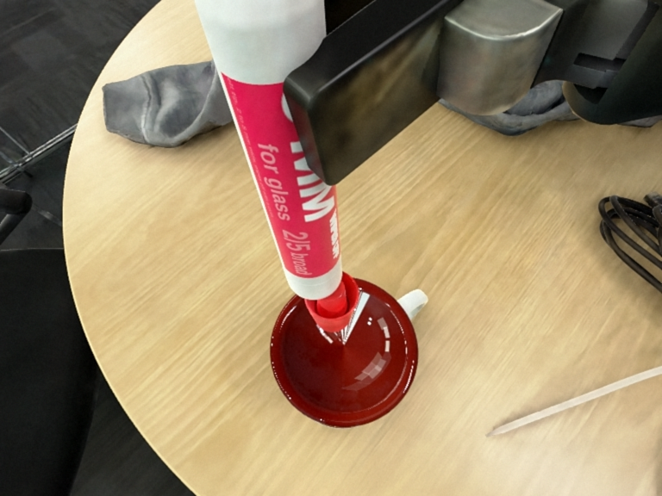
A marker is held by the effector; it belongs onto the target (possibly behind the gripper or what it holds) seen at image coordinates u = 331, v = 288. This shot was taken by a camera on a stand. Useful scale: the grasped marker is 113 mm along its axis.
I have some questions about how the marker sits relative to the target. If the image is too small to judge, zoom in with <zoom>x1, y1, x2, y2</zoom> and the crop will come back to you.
<zoom>250, 220, 360, 330</zoom>
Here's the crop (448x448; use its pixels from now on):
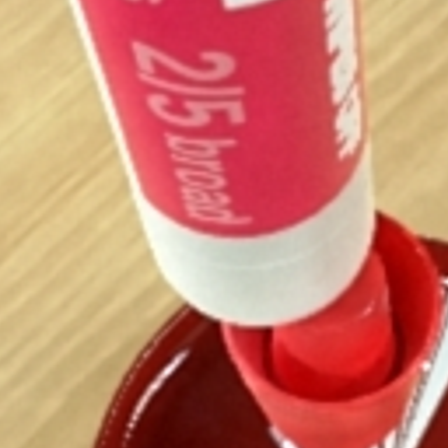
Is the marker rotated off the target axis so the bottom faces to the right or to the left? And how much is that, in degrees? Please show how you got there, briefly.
Bottom at (263, 225)
30 mm back along its center line: (225, 34)
If it were straight, that would be at (234, 54)
The difference has a component of 7.1 px to the left
At about 15.42 px/mm, that's 7.1 / 15.42 = 0.5 mm
Its top leans asin(0.5 / 30) = 1° that way, so its bottom points to the right
Final answer: right, 1 degree
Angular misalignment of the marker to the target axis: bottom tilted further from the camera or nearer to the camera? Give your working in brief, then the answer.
Bottom at (263, 225)
30 mm back along its center line: (225, 34)
If it were straight, that would be at (234, 54)
The difference has a component of 21.6 px further from the camera
At about 13.55 px/mm, that's 21.6 / 13.55 = 1.6 mm
Its top leans asin(1.6 / 30) = 3° that way, so its bottom points nearer to the camera
Final answer: nearer
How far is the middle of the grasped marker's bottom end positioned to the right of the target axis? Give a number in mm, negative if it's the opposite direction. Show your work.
Bottom at (263, 225), target at (331, 280)
Gap along the axis ≈ 1.6 mm
Pushed straight on, it lands at (264, 232)
Its miss has a component of 60.8 px to the left
Scale that way ≈ 12.16 px/mm
Offset = 60.8 / 12.16 = 5.0 mm
Final answer: -5.0
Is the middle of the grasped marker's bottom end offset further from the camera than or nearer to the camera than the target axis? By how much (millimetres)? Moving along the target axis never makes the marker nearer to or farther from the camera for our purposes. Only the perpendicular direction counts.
further, 4.9 mm
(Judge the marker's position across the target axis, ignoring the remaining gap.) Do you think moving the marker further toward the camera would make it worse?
No
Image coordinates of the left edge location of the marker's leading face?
(153, 239)
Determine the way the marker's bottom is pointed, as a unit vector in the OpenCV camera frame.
[0.04, 0.48, 0.88]
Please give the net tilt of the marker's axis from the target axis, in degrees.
3 degrees
